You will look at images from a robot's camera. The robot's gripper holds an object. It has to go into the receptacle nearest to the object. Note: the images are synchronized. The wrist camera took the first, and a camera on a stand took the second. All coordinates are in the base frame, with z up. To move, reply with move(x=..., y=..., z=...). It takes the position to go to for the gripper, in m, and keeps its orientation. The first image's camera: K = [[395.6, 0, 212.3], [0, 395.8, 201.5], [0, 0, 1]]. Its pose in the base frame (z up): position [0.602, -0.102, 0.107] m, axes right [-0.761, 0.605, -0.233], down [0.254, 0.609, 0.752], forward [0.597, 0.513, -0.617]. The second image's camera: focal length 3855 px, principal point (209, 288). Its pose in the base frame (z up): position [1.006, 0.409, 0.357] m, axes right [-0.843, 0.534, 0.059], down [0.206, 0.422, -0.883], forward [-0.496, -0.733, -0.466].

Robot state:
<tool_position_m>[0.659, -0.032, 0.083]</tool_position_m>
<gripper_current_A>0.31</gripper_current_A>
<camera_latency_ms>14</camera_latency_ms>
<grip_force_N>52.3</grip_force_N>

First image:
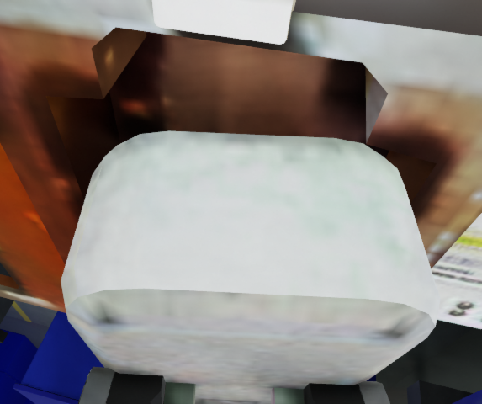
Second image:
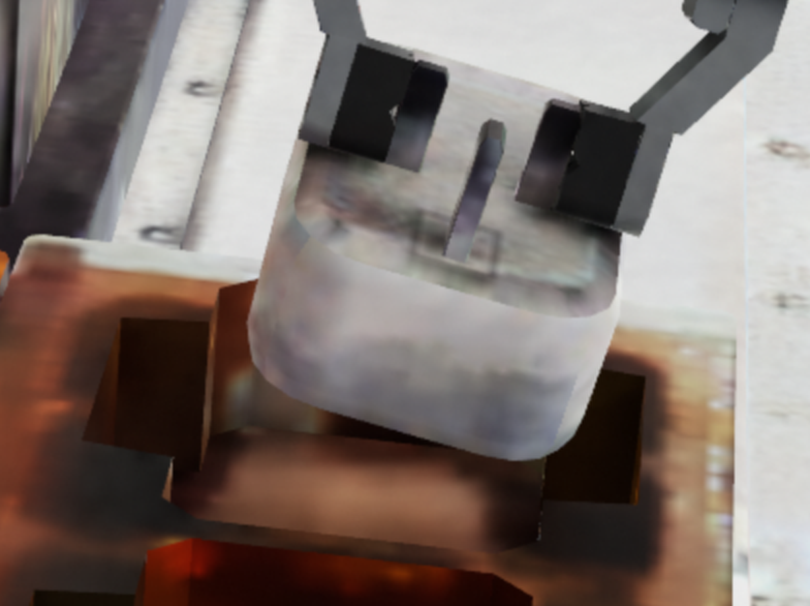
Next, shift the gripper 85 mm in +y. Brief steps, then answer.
Now at [0.659, -0.032, 0.083]
Move by [0.000, 0.085, 0.000]
x: 0.659 + 0.000 = 0.659
y: -0.032 + 0.085 = 0.053
z: 0.083 + 0.000 = 0.083
Final answer: move(x=0.659, y=0.053, z=0.083)
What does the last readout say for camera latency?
14 ms
